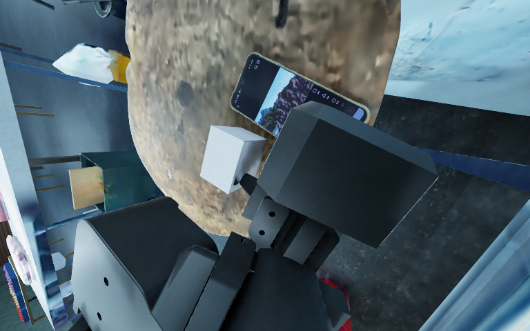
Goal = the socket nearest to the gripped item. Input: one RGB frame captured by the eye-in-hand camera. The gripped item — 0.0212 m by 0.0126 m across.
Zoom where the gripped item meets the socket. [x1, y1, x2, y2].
[200, 130, 300, 230]
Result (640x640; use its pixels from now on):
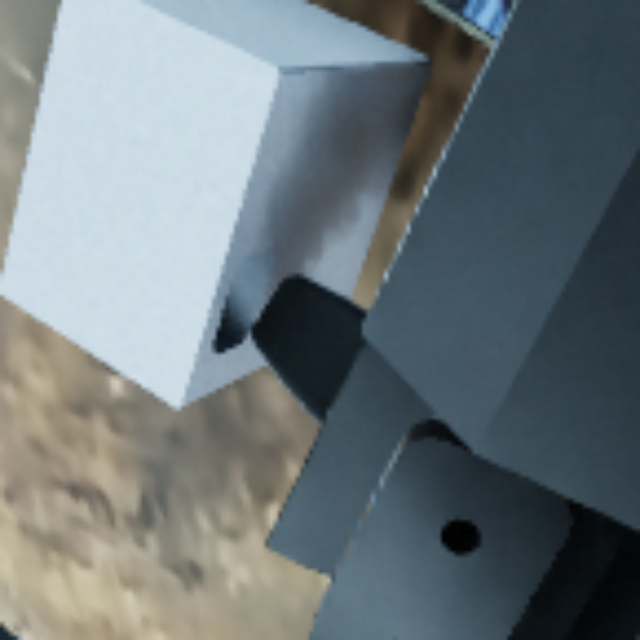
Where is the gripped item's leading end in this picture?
[273, 305]
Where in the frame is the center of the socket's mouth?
[244, 301]
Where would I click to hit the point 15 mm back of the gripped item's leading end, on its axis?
[326, 349]
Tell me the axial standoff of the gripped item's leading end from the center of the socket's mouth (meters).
0.005
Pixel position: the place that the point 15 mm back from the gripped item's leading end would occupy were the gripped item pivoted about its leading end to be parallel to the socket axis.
[337, 341]
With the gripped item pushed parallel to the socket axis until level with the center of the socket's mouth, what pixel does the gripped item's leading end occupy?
[252, 292]
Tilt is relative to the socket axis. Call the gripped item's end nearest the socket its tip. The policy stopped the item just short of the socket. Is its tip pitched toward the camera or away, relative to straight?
Its tip is pitched away from the camera.
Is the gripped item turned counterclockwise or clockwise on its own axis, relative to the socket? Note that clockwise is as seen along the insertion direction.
clockwise
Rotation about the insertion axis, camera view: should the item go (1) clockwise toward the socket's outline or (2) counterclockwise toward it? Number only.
2
